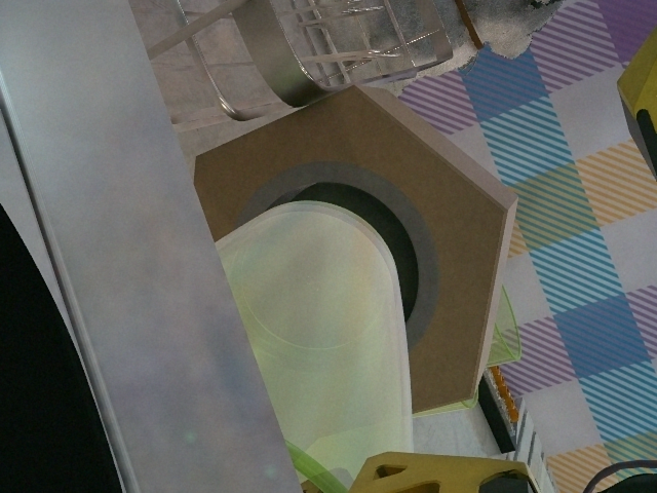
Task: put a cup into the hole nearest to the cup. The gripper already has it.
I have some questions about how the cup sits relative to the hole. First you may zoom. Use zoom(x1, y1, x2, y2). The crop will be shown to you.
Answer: zoom(190, 40, 600, 450)
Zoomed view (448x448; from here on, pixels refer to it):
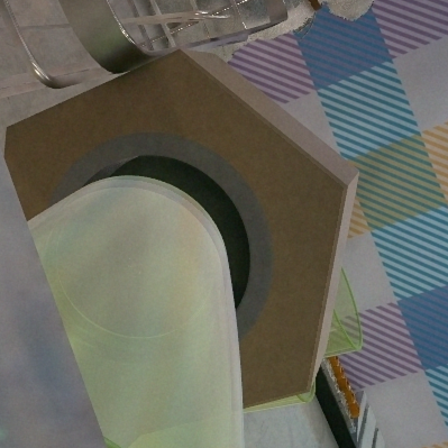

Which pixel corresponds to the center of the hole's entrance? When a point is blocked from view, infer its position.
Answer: (152, 254)

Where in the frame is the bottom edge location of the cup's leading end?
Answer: (138, 346)

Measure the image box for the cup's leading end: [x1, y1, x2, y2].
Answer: [44, 174, 228, 346]

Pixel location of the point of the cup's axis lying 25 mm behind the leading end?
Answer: (118, 298)

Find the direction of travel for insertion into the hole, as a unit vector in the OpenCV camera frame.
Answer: [0.32, -0.17, 0.93]

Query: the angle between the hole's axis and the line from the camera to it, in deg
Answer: 22.5

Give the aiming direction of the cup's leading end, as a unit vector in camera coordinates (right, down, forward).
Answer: [0.17, -0.34, 0.92]

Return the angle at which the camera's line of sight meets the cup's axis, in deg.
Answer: 25.5

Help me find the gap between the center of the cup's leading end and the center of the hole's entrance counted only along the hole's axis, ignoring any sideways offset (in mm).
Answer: 17

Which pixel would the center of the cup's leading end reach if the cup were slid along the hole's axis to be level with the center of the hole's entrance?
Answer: (152, 253)

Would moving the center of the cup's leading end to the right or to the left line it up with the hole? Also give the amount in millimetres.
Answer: 0 mm

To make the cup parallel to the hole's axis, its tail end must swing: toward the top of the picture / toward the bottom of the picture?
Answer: up

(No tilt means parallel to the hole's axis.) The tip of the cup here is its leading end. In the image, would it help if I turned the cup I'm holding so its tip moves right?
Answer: Yes

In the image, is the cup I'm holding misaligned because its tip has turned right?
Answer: No
